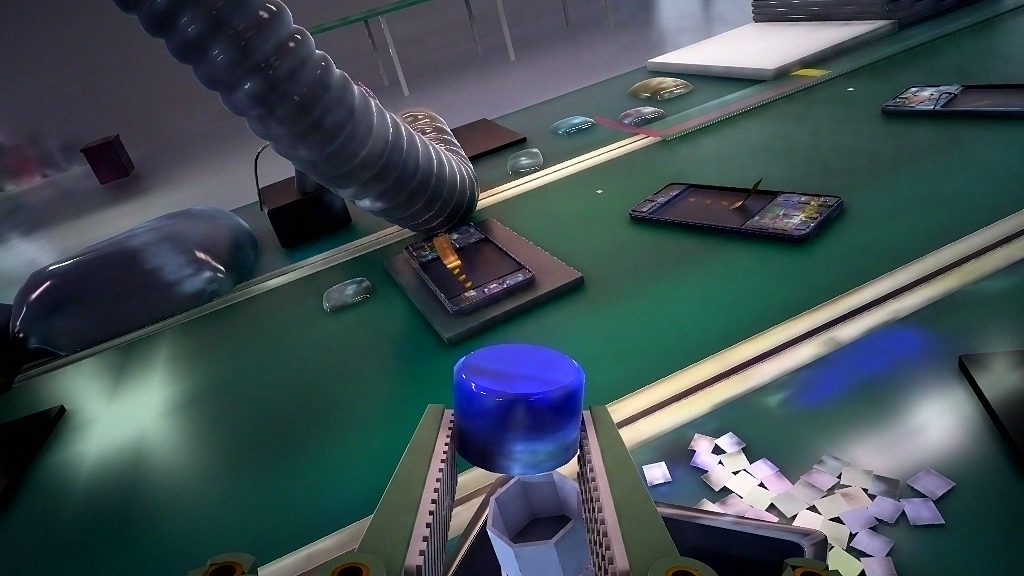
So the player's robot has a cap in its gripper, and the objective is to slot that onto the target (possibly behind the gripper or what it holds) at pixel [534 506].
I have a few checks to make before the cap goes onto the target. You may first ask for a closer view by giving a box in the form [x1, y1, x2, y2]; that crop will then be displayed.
[370, 286, 660, 576]
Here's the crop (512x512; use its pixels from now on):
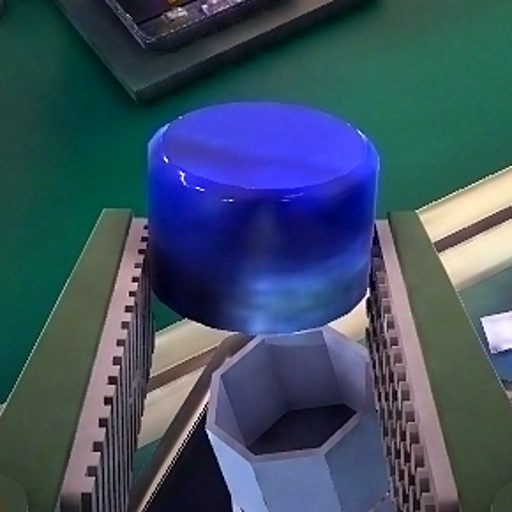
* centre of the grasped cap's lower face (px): (258, 270)
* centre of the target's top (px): (290, 389)
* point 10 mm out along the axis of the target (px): (275, 343)
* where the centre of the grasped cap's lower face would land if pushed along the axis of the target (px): (289, 368)
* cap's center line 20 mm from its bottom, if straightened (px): (224, 166)
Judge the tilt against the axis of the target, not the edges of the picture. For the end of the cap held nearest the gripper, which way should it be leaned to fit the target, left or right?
left
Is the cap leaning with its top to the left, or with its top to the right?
Top to the right
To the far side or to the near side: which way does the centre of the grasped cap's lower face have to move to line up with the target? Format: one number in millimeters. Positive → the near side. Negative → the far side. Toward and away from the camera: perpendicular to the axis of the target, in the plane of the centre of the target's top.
4.4
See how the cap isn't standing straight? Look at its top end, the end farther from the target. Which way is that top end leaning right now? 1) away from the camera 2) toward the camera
1
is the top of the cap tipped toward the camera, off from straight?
no
